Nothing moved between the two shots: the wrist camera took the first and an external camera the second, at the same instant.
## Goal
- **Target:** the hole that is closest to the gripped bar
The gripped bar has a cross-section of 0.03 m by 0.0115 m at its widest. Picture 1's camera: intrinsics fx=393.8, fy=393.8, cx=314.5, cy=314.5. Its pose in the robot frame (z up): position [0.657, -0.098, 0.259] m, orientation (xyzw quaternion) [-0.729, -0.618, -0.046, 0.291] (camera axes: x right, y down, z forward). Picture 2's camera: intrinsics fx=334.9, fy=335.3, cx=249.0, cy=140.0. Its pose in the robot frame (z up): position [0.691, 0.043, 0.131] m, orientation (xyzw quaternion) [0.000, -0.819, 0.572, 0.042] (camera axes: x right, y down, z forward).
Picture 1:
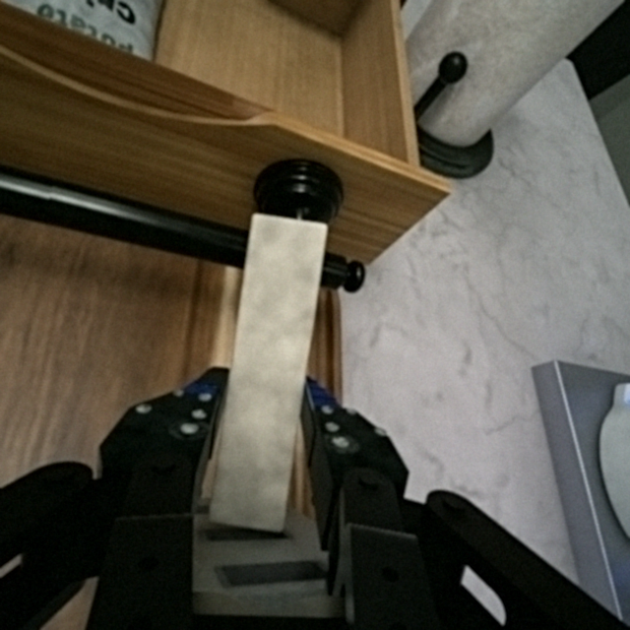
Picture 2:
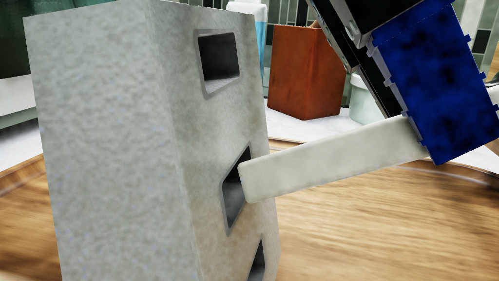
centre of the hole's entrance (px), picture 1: [246, 534]
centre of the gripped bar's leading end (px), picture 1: [246, 521]
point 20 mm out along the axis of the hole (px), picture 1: [252, 481]
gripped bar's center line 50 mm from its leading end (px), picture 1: [264, 400]
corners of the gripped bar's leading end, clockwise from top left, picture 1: [214, 508], [284, 518], [282, 534], [206, 523]
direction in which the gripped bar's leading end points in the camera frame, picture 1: [-0.15, 0.99, 0.00]
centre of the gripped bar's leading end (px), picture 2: [255, 181]
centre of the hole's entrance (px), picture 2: [240, 182]
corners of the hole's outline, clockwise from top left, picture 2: [249, 144], [253, 181], [228, 231], [221, 184]
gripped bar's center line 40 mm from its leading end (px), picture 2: [386, 144]
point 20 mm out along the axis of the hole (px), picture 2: [304, 181]
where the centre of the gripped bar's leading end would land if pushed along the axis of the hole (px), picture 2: [240, 181]
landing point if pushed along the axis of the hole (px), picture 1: [245, 534]
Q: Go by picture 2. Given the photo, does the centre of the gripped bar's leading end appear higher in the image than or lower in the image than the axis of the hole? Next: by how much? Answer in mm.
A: higher, 0.1 mm
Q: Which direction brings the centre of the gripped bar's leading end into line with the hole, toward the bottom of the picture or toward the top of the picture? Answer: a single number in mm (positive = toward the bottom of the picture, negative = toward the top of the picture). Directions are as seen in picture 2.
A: 0.1
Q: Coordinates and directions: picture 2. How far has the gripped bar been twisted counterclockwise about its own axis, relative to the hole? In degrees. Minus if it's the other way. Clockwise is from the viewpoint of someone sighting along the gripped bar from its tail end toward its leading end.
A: -22.4
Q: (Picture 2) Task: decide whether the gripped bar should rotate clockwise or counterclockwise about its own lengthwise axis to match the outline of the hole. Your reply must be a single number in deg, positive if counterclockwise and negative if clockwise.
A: 22.4
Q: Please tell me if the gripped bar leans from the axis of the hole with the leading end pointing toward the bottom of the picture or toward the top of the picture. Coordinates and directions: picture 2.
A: down
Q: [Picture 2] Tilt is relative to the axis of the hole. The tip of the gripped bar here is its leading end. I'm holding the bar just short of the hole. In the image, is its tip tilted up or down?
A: Down
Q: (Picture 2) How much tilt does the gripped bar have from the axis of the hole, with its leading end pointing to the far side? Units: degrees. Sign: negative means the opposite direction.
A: 3.2
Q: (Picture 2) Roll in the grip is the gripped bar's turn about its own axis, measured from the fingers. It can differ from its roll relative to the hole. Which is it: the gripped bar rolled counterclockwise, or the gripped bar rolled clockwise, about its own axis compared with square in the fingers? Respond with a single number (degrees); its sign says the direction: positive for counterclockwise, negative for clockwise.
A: -8.0
